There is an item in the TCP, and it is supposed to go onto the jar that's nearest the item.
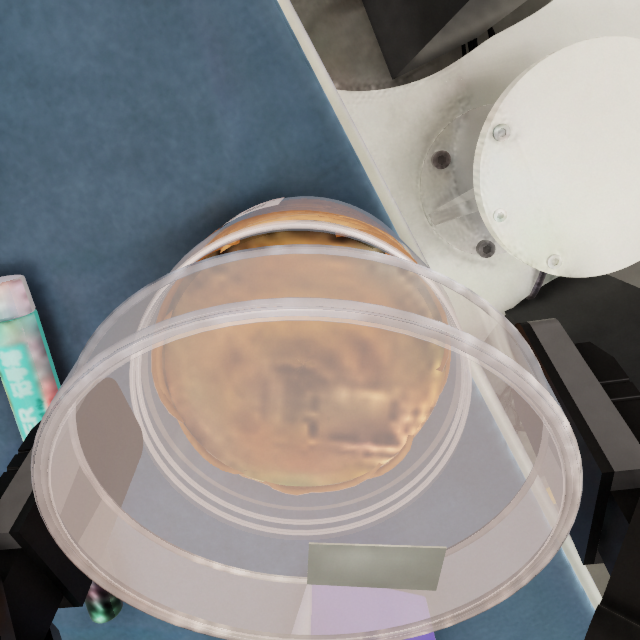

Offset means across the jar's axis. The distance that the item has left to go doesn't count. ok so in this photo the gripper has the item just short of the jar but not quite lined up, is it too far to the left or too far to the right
too far to the right

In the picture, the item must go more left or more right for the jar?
More left

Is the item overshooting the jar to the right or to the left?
right

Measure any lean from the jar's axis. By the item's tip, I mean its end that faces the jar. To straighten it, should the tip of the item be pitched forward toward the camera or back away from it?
The tip should be pitched back away from the camera.

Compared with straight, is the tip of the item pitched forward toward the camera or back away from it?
The tip is pitched forward toward the camera.

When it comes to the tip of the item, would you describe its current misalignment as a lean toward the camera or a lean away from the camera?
Toward

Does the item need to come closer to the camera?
No.

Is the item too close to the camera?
Yes.

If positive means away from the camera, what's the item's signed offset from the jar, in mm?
-3 mm
